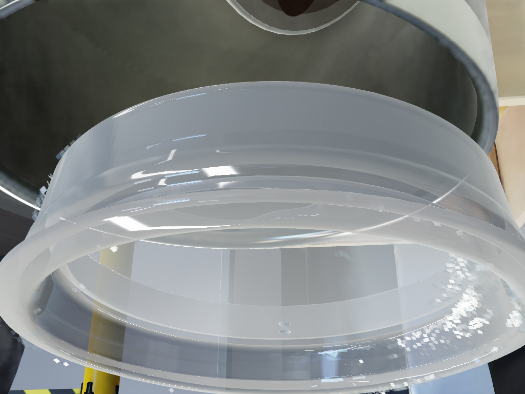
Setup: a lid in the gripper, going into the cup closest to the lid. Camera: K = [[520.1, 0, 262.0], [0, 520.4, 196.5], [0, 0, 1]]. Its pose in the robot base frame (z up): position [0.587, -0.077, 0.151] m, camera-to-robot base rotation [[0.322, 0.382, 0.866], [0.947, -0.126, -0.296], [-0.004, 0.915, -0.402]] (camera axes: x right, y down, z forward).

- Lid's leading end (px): (271, 231)
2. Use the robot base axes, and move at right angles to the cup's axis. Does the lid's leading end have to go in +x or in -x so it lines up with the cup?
-x
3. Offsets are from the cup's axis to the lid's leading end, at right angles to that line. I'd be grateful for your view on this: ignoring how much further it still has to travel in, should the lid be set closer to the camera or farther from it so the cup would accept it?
closer
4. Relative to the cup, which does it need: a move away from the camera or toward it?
toward
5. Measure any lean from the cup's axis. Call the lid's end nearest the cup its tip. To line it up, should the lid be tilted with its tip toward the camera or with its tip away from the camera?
Tilt it 8° with its tip toward the camera.
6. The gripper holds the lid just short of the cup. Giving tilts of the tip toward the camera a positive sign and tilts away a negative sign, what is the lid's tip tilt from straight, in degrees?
-8°
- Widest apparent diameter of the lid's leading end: 451 px
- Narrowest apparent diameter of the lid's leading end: 225 px
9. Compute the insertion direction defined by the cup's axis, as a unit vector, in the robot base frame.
[0.00, 0.00, -1.00]
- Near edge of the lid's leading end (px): (286, 74)
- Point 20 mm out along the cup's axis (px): (219, 298)
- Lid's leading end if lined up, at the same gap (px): (223, 207)
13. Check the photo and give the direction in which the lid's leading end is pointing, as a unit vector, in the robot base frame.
[0.13, -0.04, -0.99]
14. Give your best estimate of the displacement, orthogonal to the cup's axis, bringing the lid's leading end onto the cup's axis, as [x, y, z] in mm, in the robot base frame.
[-12.2, -3.6, 0.0]
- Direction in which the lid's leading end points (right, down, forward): [0.01, -0.85, 0.53]
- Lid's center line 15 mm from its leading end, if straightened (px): (271, 321)
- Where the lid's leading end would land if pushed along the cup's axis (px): (271, 196)
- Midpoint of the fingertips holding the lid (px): (270, 255)
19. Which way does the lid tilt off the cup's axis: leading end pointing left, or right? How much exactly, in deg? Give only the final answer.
1 degree right
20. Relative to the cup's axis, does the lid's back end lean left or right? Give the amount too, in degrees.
1 degree left
